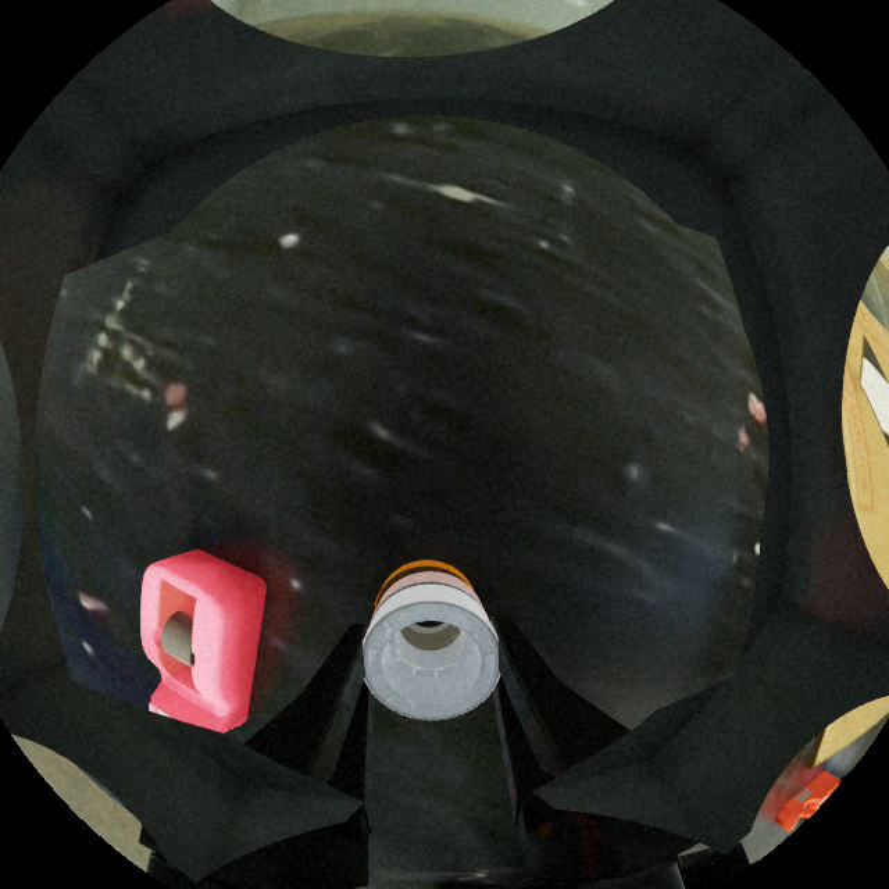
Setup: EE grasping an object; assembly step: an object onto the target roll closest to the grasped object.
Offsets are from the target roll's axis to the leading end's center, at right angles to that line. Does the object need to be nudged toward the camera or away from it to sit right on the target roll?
Away from it
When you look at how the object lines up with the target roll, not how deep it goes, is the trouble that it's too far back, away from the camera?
No
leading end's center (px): (431, 641)
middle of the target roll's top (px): (430, 638)
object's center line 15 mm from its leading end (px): (431, 662)
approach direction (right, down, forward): [-0.04, 0.16, 0.99]
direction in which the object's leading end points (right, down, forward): [-0.04, 0.16, 0.99]
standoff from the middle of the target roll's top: 20.4 mm
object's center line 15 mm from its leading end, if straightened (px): (431, 662)
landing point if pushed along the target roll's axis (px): (430, 620)
